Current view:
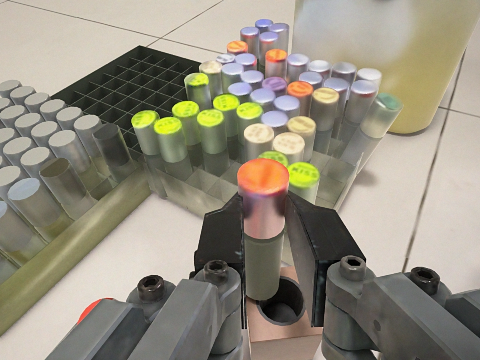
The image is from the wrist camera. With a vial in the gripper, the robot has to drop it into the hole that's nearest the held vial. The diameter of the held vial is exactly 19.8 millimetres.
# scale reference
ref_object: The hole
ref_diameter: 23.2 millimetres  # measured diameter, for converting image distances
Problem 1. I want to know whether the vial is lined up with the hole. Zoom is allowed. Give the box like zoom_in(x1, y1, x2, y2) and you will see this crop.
zoom_in(140, 150, 350, 360)
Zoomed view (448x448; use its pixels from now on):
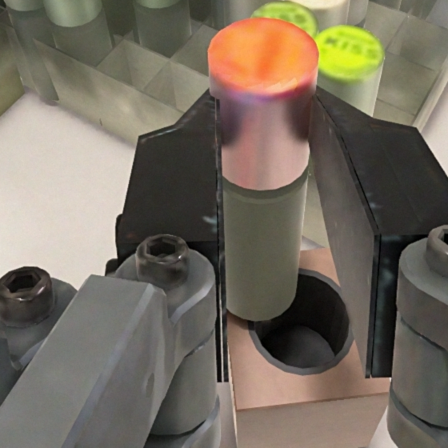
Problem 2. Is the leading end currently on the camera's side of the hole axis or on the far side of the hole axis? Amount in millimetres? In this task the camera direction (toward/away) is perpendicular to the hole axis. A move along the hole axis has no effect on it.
far side, 5.6 mm
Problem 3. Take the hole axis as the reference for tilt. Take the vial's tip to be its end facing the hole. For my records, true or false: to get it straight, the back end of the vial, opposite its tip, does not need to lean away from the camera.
True
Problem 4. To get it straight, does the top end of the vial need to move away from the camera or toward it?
Toward
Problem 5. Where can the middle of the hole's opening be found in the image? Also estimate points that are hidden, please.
(301, 318)
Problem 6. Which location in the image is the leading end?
(256, 287)
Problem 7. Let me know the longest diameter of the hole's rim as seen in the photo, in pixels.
98 px
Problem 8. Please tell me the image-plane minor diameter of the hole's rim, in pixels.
91 px
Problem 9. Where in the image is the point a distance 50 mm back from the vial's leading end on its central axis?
(260, 154)
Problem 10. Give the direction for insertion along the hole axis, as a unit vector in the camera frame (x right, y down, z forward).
[0.04, 0.68, 0.74]
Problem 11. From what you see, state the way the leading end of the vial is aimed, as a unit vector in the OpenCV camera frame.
[0.02, 0.75, 0.66]
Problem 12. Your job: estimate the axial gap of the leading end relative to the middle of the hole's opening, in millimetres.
2.6 mm
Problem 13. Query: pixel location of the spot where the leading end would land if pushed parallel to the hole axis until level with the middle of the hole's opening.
(256, 292)
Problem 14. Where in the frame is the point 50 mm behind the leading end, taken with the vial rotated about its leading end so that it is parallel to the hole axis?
(257, 177)
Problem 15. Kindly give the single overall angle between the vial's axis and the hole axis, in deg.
6 deg
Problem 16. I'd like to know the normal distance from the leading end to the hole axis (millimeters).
12.8 mm
